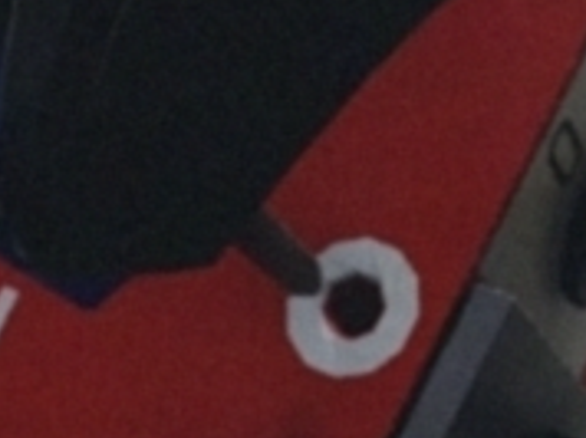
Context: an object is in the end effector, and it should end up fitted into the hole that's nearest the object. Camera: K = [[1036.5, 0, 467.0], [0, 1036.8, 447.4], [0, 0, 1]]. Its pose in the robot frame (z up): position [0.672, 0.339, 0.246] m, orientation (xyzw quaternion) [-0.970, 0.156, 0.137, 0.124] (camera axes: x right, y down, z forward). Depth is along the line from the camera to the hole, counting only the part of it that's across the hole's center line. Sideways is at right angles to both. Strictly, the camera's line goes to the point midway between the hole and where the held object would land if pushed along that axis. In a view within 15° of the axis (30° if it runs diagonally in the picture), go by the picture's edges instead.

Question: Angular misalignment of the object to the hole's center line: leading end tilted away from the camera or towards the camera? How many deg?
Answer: 0°

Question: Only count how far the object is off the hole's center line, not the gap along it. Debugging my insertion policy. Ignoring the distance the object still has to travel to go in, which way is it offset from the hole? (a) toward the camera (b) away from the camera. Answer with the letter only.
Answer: b

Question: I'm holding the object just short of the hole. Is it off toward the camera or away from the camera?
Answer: It's off away from the camera.

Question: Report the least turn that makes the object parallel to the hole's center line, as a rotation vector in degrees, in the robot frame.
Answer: [2, -3, 0]

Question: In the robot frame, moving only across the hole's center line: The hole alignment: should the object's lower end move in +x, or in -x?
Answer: +x

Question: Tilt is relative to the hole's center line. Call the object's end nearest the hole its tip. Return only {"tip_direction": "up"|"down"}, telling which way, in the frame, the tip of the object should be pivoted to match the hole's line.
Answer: {"tip_direction": "up"}

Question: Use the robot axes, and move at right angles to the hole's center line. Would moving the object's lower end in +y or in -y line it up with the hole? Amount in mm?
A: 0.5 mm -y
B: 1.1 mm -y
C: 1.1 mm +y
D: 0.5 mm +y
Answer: B

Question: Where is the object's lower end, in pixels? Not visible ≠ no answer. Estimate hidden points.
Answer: (315, 289)

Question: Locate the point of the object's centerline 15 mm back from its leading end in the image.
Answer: (265, 241)

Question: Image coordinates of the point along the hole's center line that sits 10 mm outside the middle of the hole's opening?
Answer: (320, 282)

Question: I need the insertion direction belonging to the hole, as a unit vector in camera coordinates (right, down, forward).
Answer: [0.30, 0.20, 0.93]

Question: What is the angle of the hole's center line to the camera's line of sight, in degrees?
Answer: 31°

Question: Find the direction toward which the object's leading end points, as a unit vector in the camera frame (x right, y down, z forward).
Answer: [0.27, 0.24, 0.93]

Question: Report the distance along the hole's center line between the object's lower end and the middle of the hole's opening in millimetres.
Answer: 6.8 mm

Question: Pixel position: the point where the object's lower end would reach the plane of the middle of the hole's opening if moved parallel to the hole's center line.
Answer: (336, 305)

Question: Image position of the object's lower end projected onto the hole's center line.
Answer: (331, 290)

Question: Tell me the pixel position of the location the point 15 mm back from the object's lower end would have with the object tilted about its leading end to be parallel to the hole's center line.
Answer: (260, 247)
